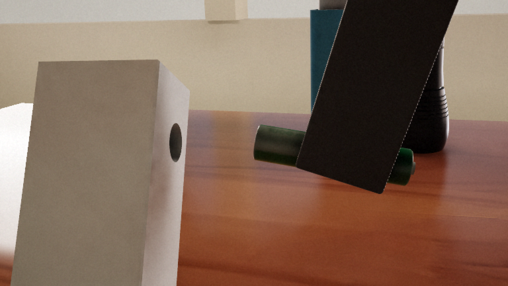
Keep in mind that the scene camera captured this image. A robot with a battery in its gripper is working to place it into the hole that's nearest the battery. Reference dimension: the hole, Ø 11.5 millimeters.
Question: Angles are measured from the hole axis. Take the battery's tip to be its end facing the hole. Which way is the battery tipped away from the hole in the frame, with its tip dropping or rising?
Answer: rising
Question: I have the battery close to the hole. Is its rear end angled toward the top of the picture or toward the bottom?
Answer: Bottom
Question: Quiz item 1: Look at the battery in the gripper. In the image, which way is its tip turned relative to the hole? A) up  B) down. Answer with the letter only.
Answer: A
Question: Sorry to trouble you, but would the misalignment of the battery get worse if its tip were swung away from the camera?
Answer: No
